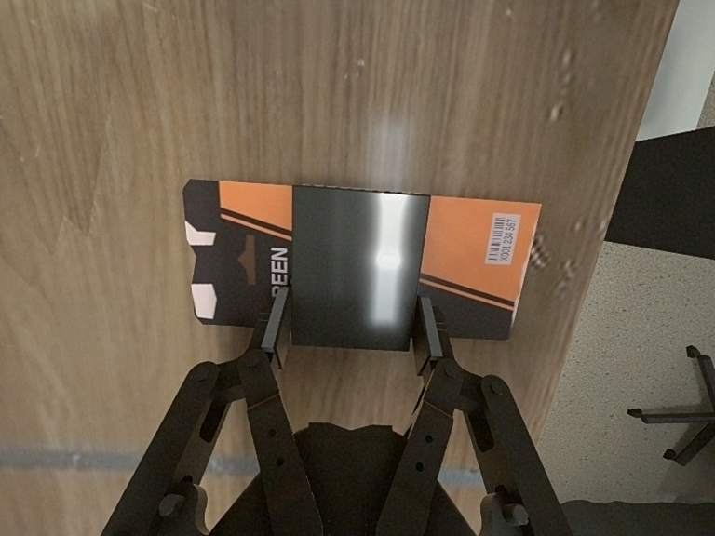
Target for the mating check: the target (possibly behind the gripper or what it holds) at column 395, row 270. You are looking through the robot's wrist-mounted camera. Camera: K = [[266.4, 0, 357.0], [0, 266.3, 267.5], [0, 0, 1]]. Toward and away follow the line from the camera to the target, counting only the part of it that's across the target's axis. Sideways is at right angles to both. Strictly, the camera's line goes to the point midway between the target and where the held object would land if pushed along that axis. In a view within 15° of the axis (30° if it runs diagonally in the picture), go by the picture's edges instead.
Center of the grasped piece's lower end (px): (355, 266)
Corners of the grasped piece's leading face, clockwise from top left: (299, 184), (422, 193), (403, 335), (297, 329)
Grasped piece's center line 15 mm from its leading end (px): (356, 274)
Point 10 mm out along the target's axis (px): (398, 274)
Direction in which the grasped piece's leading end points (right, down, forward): [-0.02, -0.28, 0.96]
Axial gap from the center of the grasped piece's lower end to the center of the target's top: 6.8 mm
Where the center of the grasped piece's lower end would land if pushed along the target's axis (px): (355, 263)
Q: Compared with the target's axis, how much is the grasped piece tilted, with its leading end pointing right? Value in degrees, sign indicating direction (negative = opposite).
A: +1
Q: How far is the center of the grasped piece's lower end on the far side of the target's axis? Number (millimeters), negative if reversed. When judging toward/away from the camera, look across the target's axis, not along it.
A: -12.9
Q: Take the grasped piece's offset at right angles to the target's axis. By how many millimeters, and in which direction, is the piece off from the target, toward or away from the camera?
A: 12.9 mm toward the camera
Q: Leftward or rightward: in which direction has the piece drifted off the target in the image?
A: Leftward
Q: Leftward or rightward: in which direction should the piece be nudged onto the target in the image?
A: Rightward
